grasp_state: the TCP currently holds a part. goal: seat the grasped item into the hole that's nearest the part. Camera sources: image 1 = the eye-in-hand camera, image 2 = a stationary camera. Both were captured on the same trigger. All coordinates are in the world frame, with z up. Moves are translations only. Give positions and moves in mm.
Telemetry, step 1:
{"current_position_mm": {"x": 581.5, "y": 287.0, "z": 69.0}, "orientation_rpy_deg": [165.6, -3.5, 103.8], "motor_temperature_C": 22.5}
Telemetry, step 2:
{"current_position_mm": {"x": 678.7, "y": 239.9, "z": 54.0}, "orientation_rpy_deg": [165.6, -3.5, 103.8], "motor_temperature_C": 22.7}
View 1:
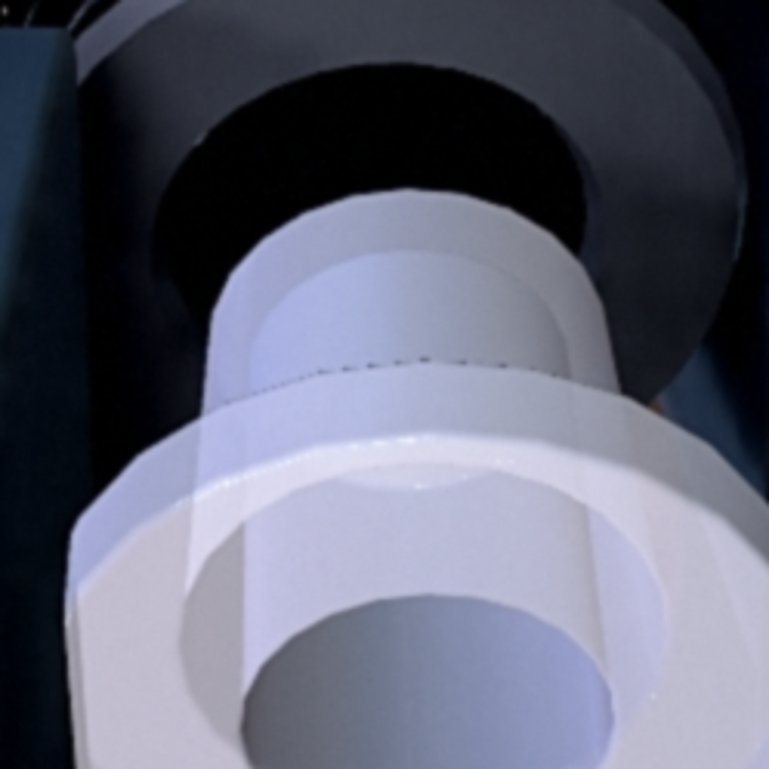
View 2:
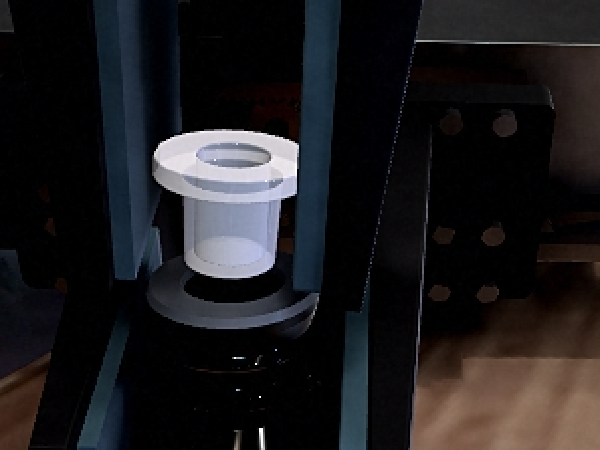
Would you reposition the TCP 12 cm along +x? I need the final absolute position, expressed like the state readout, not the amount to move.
{"x": 798.7, "y": 239.9, "z": 54.0}

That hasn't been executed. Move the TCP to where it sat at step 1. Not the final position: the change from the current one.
{"x": -97.2, "y": 47.1, "z": 15.0}

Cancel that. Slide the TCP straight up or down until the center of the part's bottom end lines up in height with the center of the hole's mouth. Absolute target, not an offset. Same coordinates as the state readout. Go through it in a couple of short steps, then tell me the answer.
Now at {"x": 678.7, "y": 239.9, "z": 54.0}
Move by {"x": 0.0, "y": 0.0, "z": -1.7}
x: 678.7 + 0.0 = 678.7
y: 239.9 + 0.0 = 239.9
z: 54.0 - 1.7 = 52.3
Final answer: {"x": 678.7, "y": 239.9, "z": 52.3}
